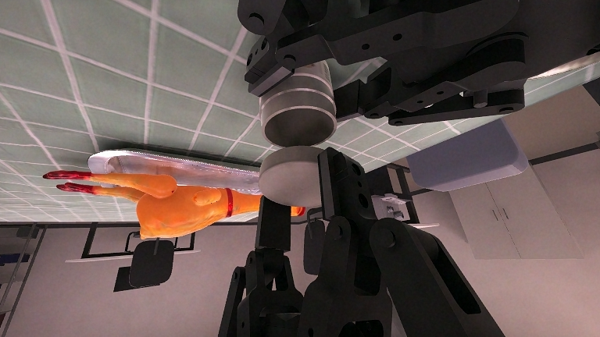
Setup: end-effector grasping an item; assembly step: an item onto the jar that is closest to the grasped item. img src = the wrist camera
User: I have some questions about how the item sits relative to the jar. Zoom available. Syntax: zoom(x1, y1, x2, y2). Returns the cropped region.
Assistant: zoom(220, 60, 380, 220)
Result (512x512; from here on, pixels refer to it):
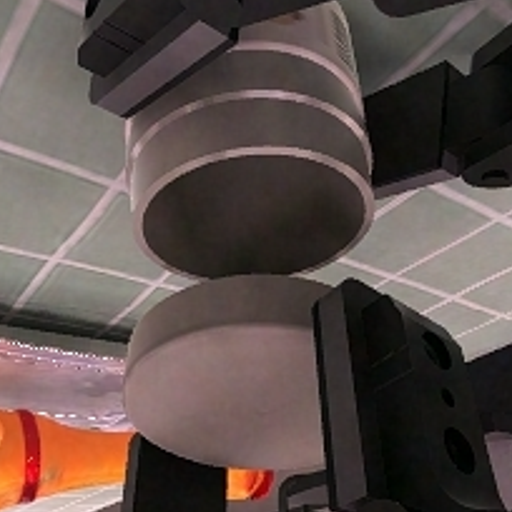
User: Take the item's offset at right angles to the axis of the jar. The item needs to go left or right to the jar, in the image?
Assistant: Right
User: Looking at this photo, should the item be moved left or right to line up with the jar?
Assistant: It should be moved right.
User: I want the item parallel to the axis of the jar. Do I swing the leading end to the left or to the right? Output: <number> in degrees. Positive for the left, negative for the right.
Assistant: +5
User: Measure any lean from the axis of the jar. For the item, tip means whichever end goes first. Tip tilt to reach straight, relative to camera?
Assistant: 15° toward the camera.
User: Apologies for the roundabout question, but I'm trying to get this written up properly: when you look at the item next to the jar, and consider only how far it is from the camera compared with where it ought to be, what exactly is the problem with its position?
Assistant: It's too far from the camera
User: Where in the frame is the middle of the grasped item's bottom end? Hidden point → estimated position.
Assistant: (261, 363)
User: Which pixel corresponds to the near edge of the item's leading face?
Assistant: (254, 273)
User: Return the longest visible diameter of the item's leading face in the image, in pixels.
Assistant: 266 px
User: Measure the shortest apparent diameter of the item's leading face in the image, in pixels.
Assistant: 153 px
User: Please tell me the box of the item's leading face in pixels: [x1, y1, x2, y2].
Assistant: [128, 273, 394, 427]
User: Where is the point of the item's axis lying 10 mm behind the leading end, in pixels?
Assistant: (261, 405)
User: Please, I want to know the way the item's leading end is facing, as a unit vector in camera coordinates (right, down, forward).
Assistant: [0.01, -0.80, 0.59]
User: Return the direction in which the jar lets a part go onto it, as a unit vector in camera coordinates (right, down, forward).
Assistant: [-0.09, -0.92, 0.38]
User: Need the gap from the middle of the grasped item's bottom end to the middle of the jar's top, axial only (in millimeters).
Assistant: 21.5 mm
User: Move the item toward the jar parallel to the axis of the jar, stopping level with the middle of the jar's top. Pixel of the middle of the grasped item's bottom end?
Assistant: (252, 270)
